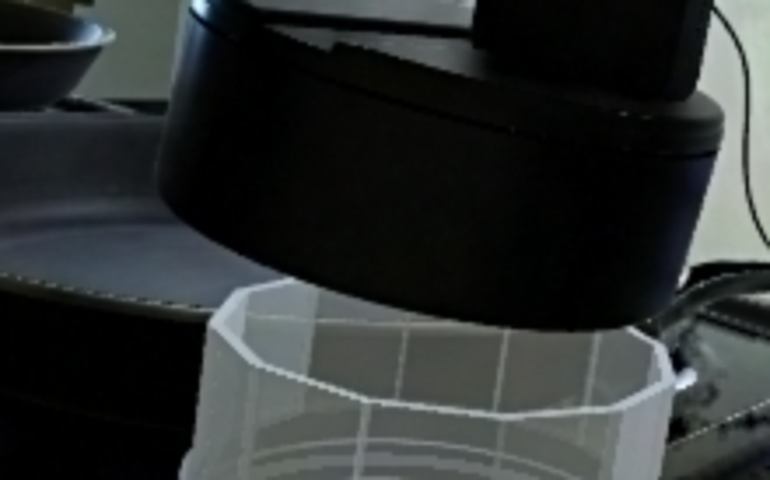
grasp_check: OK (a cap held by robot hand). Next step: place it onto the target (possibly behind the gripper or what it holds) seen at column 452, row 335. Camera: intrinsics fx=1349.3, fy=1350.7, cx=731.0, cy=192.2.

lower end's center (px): x=425, y=231
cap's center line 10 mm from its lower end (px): x=448, y=143
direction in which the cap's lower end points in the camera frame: [-0.28, 0.94, 0.18]
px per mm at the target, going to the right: 9.5
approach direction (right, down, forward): [-0.17, 0.97, 0.16]

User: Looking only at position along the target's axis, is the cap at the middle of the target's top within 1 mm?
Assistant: no
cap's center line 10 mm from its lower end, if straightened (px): x=438, y=140
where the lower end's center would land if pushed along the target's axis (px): x=412, y=323
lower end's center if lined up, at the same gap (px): x=466, y=242

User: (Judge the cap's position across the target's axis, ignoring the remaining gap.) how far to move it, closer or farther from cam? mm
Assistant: closer, 2 mm

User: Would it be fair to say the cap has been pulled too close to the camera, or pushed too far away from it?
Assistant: pushed

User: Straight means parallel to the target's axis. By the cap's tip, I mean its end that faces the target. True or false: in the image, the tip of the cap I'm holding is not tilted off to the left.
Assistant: False

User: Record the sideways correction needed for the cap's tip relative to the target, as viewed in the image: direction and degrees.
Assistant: Right, 6°

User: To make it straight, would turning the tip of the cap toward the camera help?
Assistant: Yes

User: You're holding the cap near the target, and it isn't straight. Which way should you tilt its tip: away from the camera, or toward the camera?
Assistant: toward
